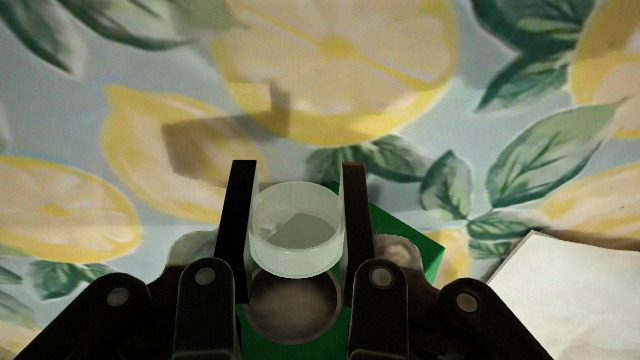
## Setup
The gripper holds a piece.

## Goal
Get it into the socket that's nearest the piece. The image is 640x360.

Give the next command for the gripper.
Tilt the piece's back end 7° toward the camera, pivoting on its leading end. Move the piece 2.1 mm left and 1.9 mm away from the camera. Then slide it straight in.

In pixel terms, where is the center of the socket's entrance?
[292, 296]

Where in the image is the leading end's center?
[297, 242]

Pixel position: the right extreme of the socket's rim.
[337, 294]

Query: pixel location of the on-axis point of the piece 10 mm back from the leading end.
[296, 217]

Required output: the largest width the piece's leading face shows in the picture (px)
97 px

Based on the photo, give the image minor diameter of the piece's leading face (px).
71 px

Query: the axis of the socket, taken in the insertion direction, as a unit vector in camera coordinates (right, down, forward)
[-0.02, 0.69, 0.73]

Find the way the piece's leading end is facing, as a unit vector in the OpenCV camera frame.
[-0.02, 0.77, 0.64]

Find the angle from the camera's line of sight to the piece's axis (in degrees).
43°

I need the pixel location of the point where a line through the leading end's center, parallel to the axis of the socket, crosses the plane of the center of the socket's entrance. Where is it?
[298, 301]

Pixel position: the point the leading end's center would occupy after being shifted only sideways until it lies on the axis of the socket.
[289, 237]

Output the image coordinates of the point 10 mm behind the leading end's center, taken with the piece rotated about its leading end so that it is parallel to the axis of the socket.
[296, 220]

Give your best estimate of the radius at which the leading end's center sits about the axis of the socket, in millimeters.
2.9 mm
